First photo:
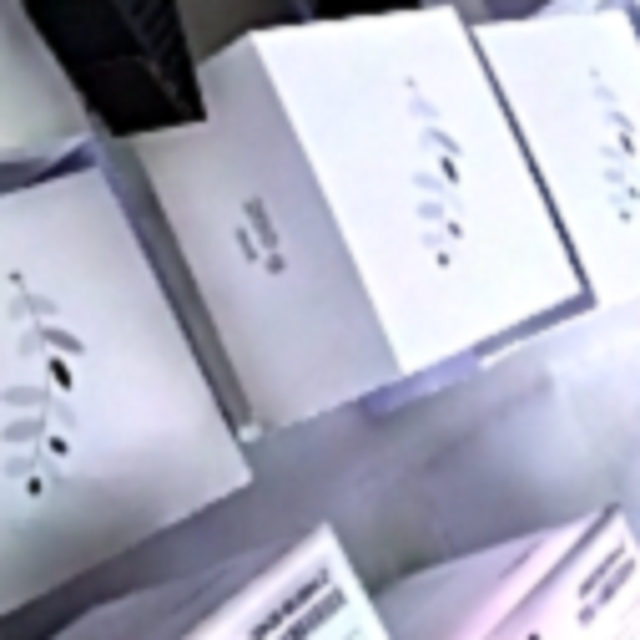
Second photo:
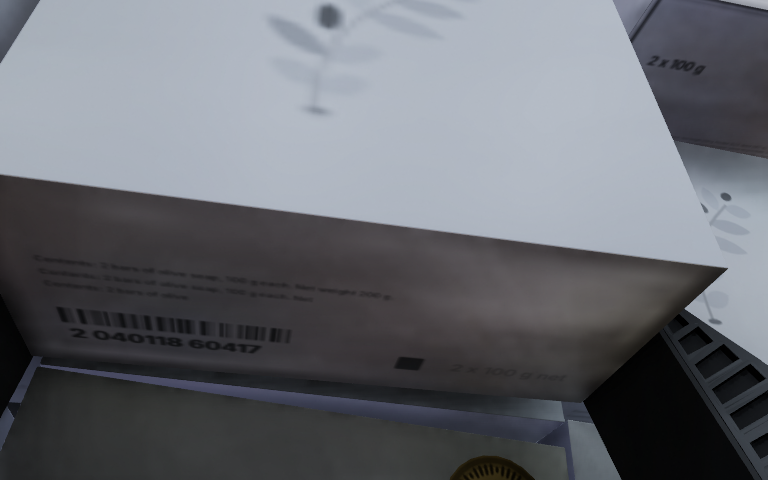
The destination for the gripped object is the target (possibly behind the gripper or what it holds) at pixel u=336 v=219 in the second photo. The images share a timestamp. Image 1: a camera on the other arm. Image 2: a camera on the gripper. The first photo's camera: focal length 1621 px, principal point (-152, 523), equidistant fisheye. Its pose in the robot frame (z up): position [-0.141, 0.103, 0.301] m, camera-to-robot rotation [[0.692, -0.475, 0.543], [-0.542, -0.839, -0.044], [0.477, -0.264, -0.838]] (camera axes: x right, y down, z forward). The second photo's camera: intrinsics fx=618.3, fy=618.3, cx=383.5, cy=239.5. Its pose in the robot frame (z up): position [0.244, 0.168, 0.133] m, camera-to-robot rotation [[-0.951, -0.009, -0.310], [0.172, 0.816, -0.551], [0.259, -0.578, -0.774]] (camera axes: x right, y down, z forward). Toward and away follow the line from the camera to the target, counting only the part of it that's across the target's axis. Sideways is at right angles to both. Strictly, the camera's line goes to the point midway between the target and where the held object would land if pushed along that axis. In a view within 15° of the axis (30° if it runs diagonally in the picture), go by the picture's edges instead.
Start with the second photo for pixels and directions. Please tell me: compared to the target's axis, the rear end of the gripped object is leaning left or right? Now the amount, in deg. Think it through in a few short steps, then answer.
Leading end at (336, 205)
30 mm back along its center line: (358, 102)
If it were straight, that would be at (367, 107)
The difference has a component of 9.9 px left
At about 5.25 px/mm, that's 9.9 / 5.25 = 1.9 mm
Its rear end leans asin(1.9 / 30) = 4° that way, so its leading end points right
Final answer: left, 4°

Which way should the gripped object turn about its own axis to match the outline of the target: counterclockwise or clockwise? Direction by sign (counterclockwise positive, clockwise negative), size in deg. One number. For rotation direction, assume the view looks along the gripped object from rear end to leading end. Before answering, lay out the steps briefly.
Across its leading end, its midline runs from (101, 174) to (545, 232)
Matched to the target, that would run from (101, 173) to (545, 233)
So it's rolled about 0°
Final answer: 0

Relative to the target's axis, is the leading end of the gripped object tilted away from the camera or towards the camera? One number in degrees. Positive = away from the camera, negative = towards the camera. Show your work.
If it were straight, the gripped object would be seen about 41° from end-on
It's seen about 42° from end-on
Its rear end leans 42 - 41 = 1° away from the camera, so its leading end points towards the camera
Final answer: -1
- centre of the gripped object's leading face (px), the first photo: (303, 237)
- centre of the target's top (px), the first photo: (289, 244)
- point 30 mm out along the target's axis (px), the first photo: (365, 200)
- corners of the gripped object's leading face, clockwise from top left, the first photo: (120, 115), (334, 74), (456, 344), (261, 435)
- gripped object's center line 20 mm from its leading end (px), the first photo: (357, 209)
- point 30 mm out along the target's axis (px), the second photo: (367, 127)
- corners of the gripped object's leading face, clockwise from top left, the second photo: (148, 53), (519, 114), (581, 403), (30, 356)
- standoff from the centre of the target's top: 4.6 mm
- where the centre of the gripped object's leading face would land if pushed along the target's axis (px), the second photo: (332, 217)
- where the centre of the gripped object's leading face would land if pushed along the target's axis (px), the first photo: (292, 244)
